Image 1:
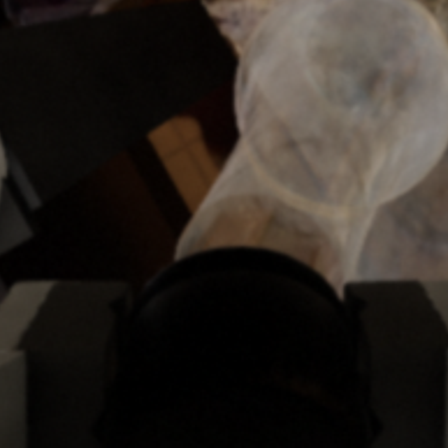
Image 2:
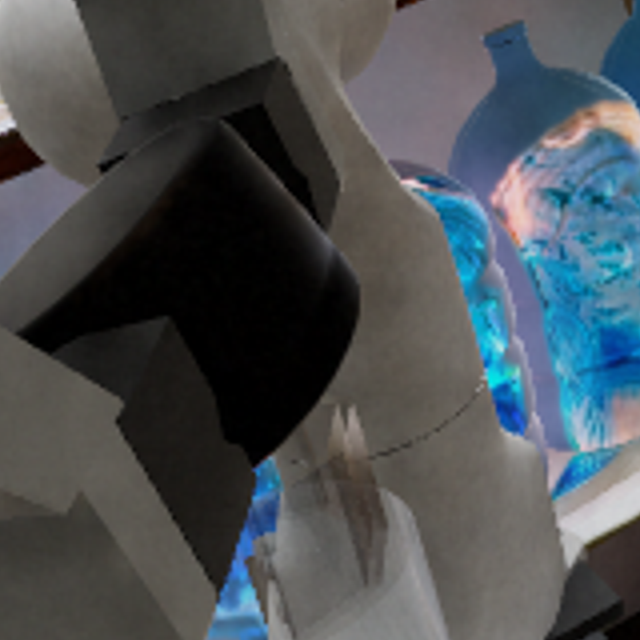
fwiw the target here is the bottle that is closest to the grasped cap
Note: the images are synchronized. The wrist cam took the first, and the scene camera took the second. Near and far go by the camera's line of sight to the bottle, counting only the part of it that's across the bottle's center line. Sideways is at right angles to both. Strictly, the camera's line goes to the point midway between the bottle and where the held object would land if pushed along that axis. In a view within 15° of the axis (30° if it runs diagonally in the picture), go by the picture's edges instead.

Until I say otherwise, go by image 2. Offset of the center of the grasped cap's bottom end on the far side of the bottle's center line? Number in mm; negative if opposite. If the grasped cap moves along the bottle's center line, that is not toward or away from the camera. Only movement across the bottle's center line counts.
-3.1
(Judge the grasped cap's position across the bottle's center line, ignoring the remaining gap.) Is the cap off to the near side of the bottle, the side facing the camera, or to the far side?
near
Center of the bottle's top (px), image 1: (237, 322)
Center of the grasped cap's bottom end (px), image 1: (238, 335)
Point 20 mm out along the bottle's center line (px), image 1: (192, 420)
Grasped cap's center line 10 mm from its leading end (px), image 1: (237, 404)
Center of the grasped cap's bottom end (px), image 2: (216, 389)
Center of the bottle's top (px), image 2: (223, 454)
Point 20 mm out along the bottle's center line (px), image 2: (144, 247)
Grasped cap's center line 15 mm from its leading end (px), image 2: (96, 262)
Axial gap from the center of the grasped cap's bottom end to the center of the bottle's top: 7.1 mm
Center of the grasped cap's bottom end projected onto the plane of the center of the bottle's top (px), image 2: (242, 462)
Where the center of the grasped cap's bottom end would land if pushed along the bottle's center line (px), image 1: (250, 306)
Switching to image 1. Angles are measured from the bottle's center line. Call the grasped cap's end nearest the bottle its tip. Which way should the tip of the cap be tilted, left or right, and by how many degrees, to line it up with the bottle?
Right, 19 degrees
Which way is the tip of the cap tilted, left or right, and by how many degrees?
Left, 19 degrees
